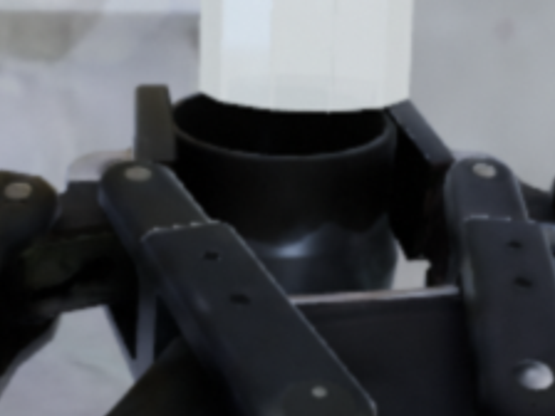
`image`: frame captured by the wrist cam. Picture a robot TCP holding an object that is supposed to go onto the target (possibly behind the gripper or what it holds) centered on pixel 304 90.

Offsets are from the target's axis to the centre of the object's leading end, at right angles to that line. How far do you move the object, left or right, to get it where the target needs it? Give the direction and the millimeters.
4.7 mm right

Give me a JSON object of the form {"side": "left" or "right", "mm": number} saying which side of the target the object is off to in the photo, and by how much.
{"side": "left", "mm": 4.7}

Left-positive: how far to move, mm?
-4.7 mm

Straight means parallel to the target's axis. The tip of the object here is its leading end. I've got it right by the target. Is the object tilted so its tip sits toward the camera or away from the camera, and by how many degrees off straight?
Tip toward the camera, 6°

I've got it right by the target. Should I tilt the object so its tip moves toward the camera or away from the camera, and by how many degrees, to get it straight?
Tip away from the camera, 6°

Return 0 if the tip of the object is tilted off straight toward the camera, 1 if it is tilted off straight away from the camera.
0
